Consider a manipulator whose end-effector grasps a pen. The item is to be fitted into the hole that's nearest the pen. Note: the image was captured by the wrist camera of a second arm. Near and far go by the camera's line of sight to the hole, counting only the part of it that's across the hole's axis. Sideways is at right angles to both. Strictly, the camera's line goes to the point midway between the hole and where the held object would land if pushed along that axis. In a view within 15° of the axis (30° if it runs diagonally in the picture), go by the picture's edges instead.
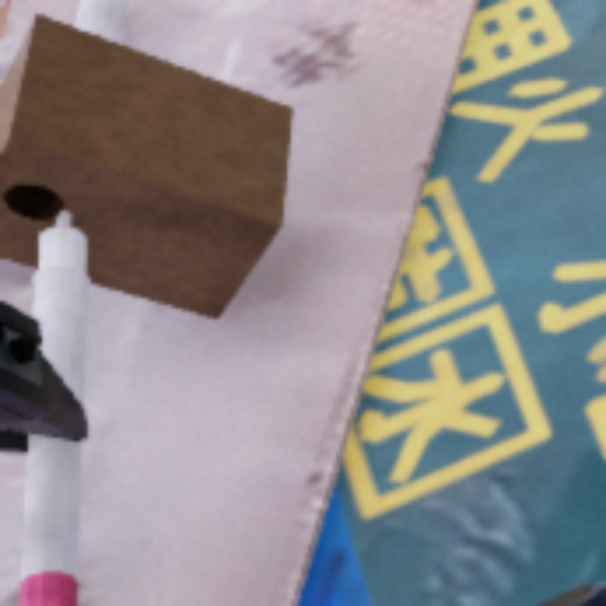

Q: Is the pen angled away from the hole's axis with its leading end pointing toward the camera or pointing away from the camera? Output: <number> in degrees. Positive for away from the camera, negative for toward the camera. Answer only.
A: -1.5
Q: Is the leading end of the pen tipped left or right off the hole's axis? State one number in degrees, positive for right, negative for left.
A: -5.5
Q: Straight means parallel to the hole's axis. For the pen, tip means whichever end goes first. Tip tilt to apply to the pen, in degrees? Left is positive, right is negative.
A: -5.5°
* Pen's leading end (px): [64, 212]
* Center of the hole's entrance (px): [34, 202]
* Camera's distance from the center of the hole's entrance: 48.3 cm
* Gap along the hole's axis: 3.7 mm
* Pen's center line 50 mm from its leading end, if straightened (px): [33, 375]
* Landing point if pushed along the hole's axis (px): [66, 200]
